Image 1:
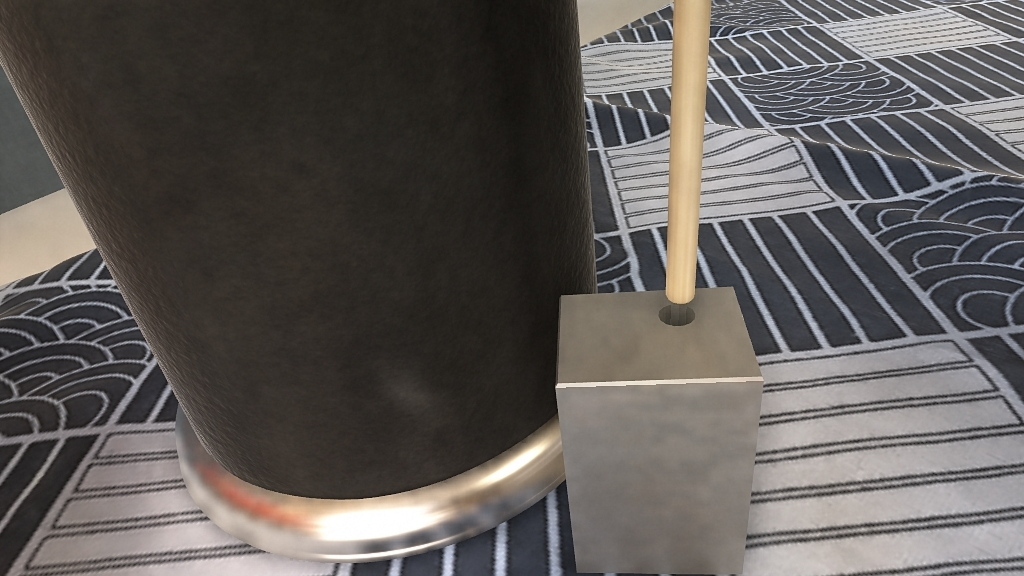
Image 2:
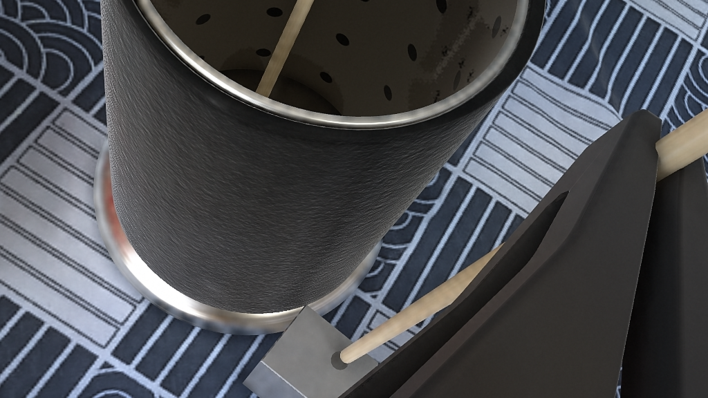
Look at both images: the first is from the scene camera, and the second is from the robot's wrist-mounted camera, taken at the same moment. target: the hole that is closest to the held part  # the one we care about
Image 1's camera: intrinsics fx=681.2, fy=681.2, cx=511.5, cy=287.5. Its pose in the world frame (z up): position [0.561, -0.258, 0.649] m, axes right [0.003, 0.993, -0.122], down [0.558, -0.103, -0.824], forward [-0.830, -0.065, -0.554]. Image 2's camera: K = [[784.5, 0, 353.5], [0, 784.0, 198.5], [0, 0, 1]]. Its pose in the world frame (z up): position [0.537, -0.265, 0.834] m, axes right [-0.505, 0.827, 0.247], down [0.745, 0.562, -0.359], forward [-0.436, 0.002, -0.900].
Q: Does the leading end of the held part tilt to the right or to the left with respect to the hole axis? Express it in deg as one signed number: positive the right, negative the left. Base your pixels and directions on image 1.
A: -1

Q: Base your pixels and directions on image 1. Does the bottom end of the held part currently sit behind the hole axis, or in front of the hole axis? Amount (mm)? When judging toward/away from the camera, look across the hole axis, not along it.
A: Behind, 2.0 mm
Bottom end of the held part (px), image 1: [680, 297]
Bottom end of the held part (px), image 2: [346, 356]
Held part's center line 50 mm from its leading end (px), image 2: [388, 329]
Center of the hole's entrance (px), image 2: [340, 360]
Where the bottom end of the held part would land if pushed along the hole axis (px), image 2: [345, 357]
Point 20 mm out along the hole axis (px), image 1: [678, 213]
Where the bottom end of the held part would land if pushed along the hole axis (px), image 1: [679, 308]
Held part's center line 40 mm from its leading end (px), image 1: [689, 70]
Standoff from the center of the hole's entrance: 2.4 mm
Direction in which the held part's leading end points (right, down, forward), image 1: [0.11, 0.81, 0.58]
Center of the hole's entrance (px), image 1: [676, 315]
